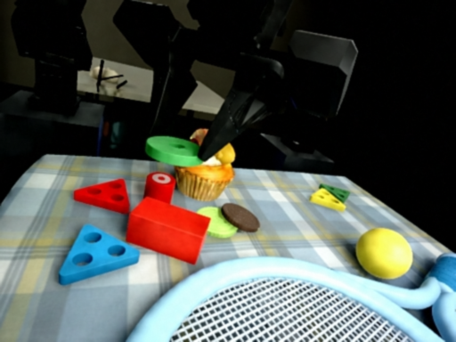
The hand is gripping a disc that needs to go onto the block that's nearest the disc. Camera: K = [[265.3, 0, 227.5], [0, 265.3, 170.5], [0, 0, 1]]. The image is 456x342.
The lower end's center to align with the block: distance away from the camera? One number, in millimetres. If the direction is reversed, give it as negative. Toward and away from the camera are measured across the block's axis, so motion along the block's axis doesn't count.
-8.2
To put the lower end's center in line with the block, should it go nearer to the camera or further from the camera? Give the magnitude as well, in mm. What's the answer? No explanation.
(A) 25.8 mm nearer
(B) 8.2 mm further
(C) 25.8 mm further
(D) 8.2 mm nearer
D
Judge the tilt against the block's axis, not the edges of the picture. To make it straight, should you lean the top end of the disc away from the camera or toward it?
toward
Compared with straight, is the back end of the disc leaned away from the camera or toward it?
Away from the camera
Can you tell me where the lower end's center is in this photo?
x=175, y=155
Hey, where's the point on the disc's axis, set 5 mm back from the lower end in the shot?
x=176, y=149
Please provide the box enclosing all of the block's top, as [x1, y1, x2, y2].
[128, 195, 212, 237]
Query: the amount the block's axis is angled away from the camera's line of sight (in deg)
55
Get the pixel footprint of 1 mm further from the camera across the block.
0.7
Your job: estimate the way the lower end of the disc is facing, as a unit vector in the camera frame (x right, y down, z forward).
[-0.25, 0.91, 0.33]
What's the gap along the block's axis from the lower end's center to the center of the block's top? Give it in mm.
47.6 mm
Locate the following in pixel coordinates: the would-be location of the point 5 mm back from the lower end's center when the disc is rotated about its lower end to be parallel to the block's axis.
x=176, y=149
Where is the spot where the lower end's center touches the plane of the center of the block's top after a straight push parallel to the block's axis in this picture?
x=164, y=207
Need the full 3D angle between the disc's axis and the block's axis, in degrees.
4
